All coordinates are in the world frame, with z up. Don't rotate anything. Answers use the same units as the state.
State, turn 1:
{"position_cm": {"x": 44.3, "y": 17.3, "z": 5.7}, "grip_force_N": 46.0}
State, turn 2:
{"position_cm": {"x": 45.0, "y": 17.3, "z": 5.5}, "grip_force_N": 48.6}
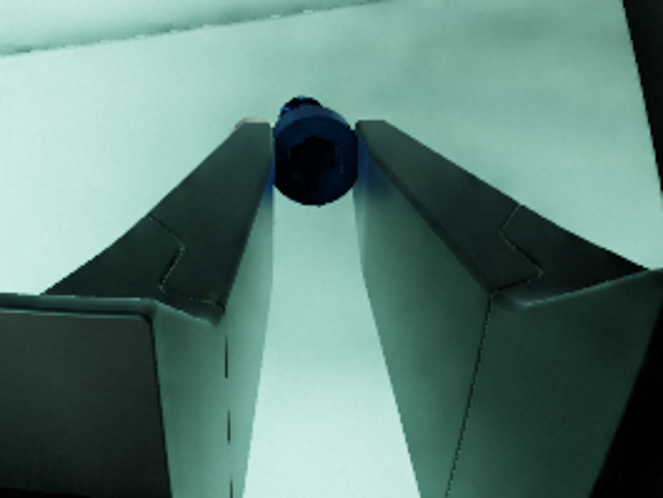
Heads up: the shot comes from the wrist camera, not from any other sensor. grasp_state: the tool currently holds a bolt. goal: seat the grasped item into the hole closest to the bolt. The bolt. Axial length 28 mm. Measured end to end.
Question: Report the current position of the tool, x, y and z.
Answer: {"x": 45.0, "y": 17.3, "z": 5.5}

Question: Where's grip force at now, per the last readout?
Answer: 48.6 N

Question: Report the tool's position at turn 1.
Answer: {"x": 44.3, "y": 17.3, "z": 5.7}
